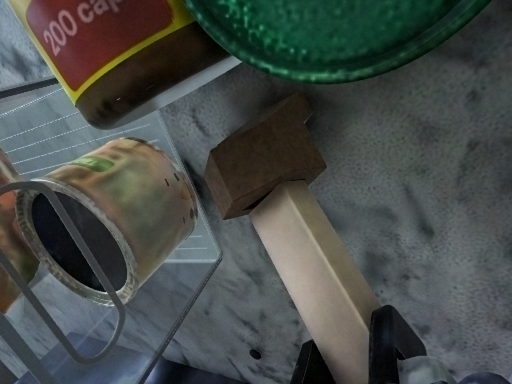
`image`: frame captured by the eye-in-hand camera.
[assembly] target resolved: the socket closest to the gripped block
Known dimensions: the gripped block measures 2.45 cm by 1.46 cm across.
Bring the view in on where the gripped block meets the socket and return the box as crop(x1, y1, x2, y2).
crop(150, 74, 460, 384)
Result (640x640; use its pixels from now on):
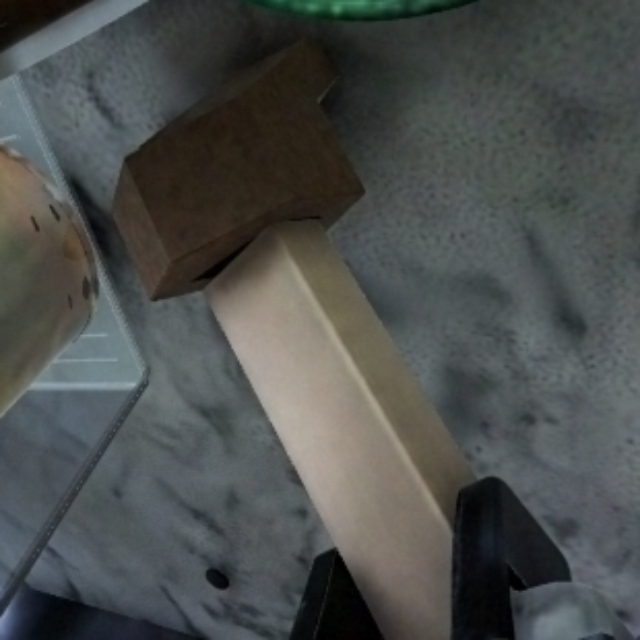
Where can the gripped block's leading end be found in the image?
(258, 254)
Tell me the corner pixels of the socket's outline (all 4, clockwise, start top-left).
(189, 282), (276, 221), (324, 215), (238, 271)
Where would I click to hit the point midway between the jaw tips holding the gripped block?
(434, 555)
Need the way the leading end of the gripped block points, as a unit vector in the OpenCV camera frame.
[-0.45, -0.82, 0.36]
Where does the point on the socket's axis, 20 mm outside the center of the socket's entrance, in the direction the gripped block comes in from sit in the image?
(297, 335)
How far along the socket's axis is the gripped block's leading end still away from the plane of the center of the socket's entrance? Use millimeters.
2 mm
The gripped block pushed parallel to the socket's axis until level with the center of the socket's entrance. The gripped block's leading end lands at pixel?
(254, 245)
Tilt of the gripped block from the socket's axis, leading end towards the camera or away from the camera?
Away
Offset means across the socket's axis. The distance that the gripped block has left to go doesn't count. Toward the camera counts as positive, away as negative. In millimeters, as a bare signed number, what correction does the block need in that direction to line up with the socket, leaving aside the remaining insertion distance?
-4
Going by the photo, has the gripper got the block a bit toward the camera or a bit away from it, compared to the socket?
A bit toward the camera, 4 mm.
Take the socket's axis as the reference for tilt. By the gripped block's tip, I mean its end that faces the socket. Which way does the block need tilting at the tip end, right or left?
Right
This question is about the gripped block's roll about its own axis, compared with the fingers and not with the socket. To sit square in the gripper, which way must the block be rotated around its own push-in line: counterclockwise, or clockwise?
It must be rotated clockwise, by 12 degrees.
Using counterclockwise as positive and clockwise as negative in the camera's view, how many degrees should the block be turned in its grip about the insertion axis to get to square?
-12°
